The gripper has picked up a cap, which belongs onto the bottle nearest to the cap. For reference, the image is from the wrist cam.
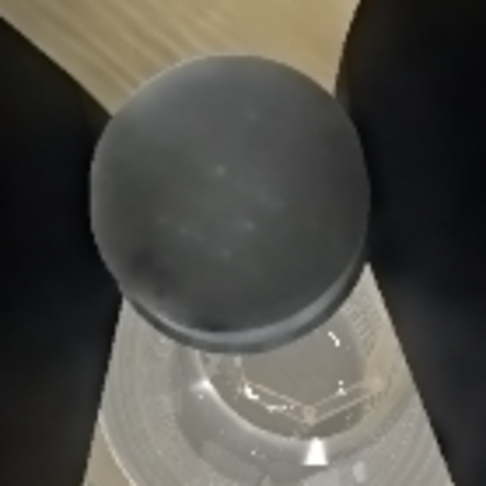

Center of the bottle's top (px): (307, 312)
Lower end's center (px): (236, 210)
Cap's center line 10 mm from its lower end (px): (227, 186)
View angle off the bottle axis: 7°
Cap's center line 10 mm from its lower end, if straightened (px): (235, 186)
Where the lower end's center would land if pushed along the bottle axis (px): (237, 223)

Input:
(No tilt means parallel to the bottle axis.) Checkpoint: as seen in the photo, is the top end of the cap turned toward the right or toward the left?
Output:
left

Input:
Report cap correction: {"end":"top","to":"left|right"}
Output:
{"end":"top","to":"right"}

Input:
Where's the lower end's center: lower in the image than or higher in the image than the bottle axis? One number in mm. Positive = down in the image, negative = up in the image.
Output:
-9.6

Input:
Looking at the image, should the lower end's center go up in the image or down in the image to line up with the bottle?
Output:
Down
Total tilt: 4°
